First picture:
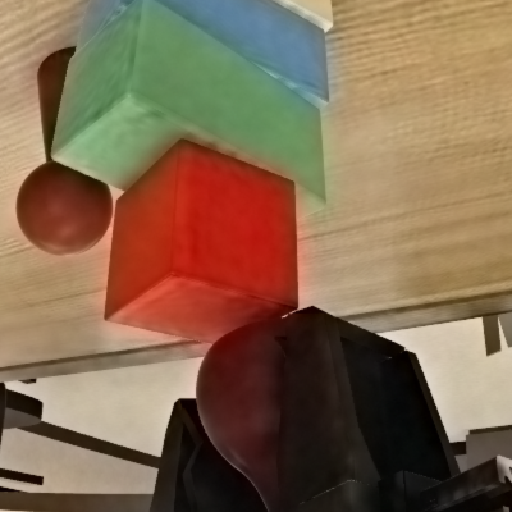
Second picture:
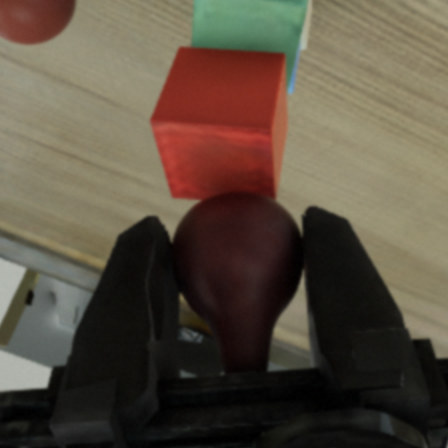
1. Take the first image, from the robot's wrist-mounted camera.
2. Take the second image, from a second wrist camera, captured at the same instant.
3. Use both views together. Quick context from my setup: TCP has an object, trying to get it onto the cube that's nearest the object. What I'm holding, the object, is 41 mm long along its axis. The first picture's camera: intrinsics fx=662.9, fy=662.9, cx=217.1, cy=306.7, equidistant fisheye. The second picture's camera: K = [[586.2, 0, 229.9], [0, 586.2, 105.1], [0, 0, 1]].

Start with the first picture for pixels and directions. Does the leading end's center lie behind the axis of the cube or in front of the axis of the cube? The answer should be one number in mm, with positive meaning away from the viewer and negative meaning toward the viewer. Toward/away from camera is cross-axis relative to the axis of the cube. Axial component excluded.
3.8
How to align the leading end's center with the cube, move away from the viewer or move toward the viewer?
Toward
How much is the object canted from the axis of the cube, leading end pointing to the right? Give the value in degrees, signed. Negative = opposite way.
-9
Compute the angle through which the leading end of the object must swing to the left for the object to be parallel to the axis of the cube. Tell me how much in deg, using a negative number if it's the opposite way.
-9
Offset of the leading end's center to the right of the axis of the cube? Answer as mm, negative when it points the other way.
15.2
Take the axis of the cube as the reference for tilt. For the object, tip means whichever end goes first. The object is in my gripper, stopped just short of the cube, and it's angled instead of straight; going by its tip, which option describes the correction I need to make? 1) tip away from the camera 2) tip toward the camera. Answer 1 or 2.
2
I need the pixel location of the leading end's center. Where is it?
(273, 353)
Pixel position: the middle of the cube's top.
(199, 316)
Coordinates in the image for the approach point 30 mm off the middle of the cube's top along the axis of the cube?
(191, 465)
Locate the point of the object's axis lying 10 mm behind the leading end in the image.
(280, 397)
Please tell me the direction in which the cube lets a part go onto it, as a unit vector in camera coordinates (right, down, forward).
[0.04, -0.92, 0.38]
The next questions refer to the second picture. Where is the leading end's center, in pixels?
(235, 224)
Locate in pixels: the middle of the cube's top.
(215, 167)
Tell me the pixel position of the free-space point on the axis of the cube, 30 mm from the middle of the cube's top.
(187, 272)
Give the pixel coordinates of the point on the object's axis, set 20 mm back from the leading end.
(240, 295)
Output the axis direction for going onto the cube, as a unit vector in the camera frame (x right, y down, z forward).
[0.18, -0.67, 0.72]
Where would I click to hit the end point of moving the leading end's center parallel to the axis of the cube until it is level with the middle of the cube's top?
(239, 205)
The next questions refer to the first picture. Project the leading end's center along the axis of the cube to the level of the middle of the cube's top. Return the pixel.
(273, 325)
